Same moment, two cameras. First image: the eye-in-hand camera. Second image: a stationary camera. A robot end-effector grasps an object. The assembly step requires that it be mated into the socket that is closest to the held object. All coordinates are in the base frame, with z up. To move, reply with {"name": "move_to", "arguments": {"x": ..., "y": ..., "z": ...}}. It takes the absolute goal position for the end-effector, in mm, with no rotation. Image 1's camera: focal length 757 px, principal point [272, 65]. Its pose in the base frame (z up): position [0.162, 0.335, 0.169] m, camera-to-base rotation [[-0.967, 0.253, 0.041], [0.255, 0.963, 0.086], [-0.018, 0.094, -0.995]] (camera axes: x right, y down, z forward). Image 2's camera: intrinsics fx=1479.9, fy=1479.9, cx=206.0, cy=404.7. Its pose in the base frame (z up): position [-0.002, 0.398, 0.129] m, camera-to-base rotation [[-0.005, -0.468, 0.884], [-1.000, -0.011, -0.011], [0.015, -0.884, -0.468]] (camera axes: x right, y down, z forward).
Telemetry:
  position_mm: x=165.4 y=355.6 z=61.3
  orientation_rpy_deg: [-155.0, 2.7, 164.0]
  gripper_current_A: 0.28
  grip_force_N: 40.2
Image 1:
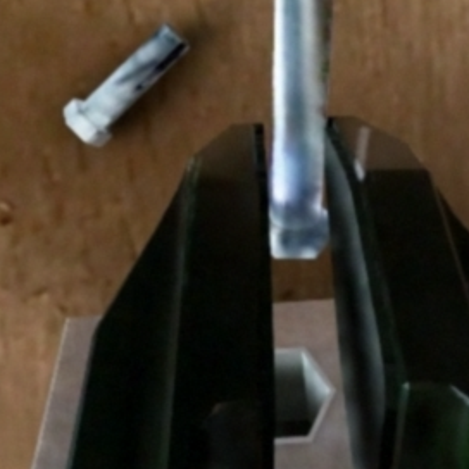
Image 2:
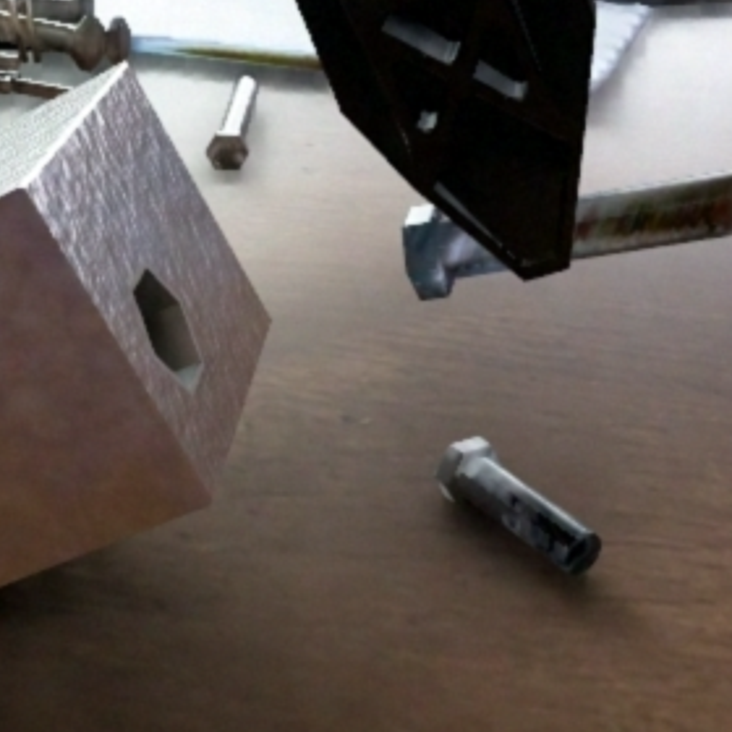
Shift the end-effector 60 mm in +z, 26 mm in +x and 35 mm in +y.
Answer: {"name": "move_to", "arguments": {"x": 191.4, "y": 390.6, "z": 121.3}}
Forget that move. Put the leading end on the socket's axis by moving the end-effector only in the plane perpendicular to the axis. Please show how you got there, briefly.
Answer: Now at x=165.4 y=355.6 z=61.3
Move by x=4.8 y=0.6 z=2.5
x: 165.4 + 4.8 = 170.2
y: 355.6 + 0.6 = 356.2
z: 61.3 + 2.5 = 63.8
Answer: {"name": "move_to", "arguments": {"x": 170.2, "y": 356.2, "z": 63.8}}
